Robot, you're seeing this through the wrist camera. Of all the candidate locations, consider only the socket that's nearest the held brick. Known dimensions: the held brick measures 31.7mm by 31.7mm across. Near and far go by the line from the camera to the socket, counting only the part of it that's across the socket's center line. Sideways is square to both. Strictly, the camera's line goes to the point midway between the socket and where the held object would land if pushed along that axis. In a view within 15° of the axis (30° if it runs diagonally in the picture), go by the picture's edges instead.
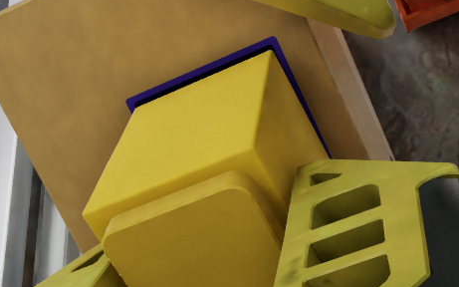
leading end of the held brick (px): (237, 142)
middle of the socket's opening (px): (234, 143)
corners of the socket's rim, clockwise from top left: (132, 103), (271, 43), (336, 183), (199, 234)
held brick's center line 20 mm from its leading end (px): (225, 195)
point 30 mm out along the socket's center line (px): (205, 201)
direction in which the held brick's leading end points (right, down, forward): [0.10, -0.43, 0.90]
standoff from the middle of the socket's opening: 3.0 mm
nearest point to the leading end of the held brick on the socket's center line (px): (231, 148)
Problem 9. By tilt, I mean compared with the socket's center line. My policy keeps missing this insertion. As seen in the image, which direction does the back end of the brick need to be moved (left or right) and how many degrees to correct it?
Left, 6.5 degrees
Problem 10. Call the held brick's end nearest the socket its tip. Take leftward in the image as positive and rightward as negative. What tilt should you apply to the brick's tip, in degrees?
-6.5°
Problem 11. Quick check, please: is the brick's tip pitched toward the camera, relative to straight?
Yes
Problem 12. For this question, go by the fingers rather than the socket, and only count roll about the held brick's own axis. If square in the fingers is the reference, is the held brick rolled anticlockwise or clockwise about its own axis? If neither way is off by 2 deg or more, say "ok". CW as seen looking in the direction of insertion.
ok
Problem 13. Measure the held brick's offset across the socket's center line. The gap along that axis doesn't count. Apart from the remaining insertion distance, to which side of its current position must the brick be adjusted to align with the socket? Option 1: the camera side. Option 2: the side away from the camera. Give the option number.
2
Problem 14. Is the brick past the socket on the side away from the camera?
No
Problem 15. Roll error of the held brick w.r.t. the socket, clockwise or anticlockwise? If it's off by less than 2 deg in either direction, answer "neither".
neither
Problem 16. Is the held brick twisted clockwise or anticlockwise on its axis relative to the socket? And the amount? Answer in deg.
0.5 deg anticlockwise
